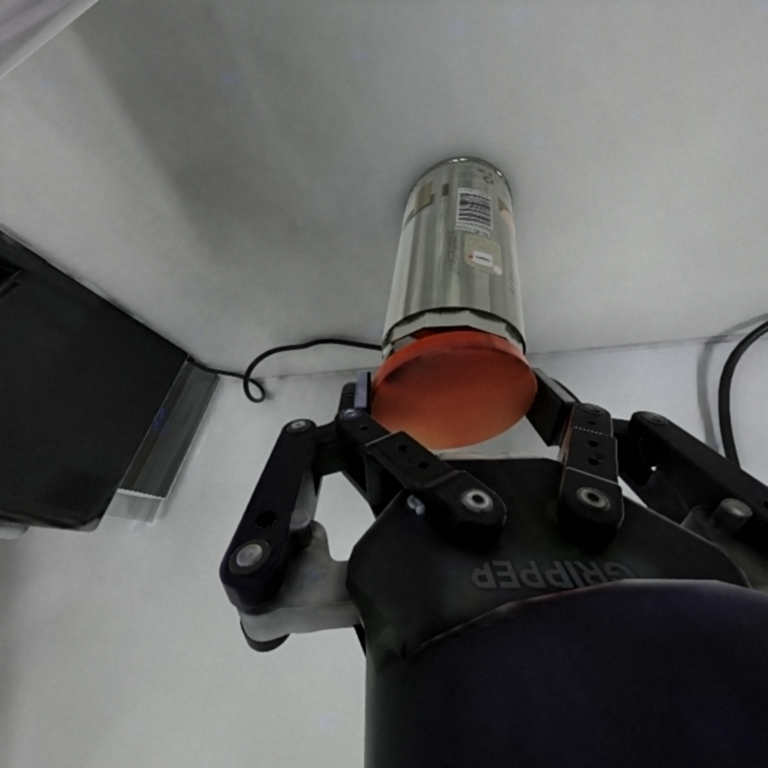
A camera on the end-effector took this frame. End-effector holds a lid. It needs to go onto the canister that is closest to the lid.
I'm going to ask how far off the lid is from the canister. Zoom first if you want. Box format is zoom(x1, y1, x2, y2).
zoom(330, 270, 600, 540)
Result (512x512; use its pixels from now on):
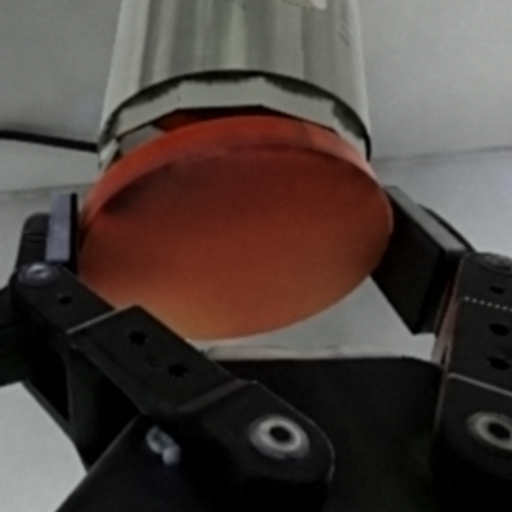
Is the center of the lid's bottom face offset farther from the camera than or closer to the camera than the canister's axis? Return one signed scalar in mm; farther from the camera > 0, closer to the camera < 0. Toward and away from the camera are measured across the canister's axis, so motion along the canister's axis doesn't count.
-0.5
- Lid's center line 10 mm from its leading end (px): (230, 262)
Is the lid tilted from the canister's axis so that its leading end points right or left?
Left
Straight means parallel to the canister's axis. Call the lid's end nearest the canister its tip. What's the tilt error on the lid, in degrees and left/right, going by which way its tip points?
12° left
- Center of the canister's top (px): (226, 188)
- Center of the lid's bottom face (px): (223, 231)
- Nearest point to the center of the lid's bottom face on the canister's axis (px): (224, 232)
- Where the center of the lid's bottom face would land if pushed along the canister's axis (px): (225, 187)
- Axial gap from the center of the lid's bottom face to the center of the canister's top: 13.6 mm
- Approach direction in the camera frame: [0.14, -0.87, 0.48]
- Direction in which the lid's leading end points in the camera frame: [-0.03, -0.75, 0.66]
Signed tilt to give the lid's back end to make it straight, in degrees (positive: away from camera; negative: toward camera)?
+11°
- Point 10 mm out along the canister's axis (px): (224, 220)
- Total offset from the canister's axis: 0.6 mm
